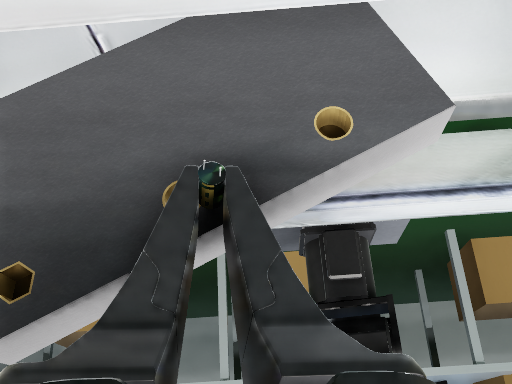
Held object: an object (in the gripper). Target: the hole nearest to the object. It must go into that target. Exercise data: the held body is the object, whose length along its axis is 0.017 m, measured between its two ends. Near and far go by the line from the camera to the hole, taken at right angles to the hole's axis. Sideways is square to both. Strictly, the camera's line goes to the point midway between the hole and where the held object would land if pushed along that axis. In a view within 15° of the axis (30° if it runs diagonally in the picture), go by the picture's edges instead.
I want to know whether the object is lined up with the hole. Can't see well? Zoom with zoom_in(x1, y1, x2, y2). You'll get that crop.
zoom_in(140, 90, 300, 250)
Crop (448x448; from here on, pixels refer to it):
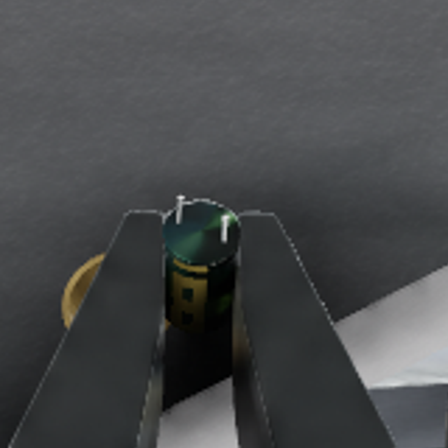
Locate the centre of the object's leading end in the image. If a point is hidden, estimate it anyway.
[198, 304]
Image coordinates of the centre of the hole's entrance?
[118, 303]
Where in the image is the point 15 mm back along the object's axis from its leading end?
[202, 220]
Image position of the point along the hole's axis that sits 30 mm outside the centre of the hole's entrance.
[63, 174]
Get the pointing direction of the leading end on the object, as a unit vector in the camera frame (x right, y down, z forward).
[-0.10, 0.57, 0.82]
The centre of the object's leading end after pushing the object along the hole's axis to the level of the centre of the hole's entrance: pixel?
[202, 319]
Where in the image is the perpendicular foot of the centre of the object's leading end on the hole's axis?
[112, 288]
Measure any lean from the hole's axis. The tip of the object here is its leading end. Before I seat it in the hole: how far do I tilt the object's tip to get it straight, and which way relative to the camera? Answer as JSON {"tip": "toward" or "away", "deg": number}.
{"tip": "away", "deg": 7}
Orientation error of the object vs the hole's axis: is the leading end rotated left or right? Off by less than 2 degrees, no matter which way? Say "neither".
Left
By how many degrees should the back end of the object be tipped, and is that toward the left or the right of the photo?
11°, toward the left.
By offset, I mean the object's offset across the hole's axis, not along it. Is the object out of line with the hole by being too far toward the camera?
Yes
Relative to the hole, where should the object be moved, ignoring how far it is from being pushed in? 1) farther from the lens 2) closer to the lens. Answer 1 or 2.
1
